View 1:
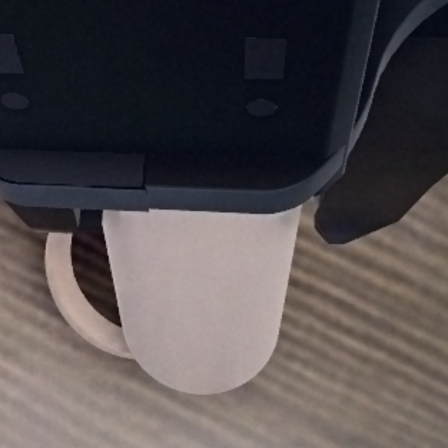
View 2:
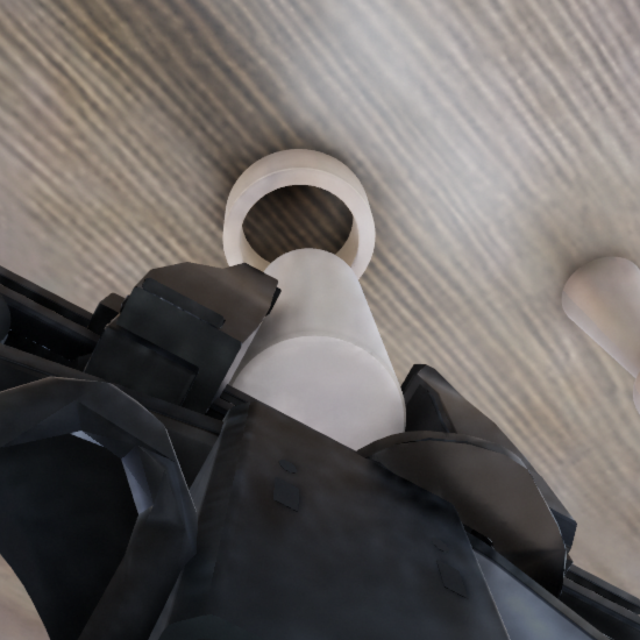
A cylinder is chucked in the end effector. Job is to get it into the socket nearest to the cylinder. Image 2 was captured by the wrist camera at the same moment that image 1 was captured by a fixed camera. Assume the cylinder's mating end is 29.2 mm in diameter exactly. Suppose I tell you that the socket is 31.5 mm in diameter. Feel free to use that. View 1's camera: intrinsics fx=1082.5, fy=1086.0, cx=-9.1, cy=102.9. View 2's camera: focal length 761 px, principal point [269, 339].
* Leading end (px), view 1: [199, 317]
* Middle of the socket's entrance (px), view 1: [150, 252]
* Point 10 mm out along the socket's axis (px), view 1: [157, 245]
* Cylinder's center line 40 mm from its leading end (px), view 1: [198, 231]
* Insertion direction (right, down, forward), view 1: [0.01, 0.25, 0.97]
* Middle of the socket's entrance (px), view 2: [299, 241]
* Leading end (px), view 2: [308, 301]
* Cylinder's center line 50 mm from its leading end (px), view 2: [311, 352]
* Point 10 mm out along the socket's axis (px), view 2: [300, 259]
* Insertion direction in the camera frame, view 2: [0.00, -0.55, 0.84]
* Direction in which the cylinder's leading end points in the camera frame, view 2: [0.04, -0.26, 0.97]
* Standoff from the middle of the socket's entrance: 0.58 cm
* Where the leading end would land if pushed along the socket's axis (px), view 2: [307, 291]
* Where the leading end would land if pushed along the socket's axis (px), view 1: [194, 319]
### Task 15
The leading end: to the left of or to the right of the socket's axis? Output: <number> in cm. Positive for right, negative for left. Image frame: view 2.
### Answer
0.11
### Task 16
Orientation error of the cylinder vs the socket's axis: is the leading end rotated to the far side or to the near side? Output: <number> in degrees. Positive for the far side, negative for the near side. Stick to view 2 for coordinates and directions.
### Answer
18
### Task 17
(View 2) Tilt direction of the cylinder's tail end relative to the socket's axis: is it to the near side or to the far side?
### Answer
Near side
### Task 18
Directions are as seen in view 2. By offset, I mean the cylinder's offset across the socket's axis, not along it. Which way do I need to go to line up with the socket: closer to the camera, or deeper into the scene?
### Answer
Closer to the camera.
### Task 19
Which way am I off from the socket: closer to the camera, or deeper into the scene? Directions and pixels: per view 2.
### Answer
Deeper into the scene.
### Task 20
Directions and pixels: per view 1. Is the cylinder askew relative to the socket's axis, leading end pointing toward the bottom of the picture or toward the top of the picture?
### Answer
Down
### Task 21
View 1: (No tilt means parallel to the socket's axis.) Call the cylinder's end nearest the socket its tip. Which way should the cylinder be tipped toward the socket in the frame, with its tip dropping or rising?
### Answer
rising
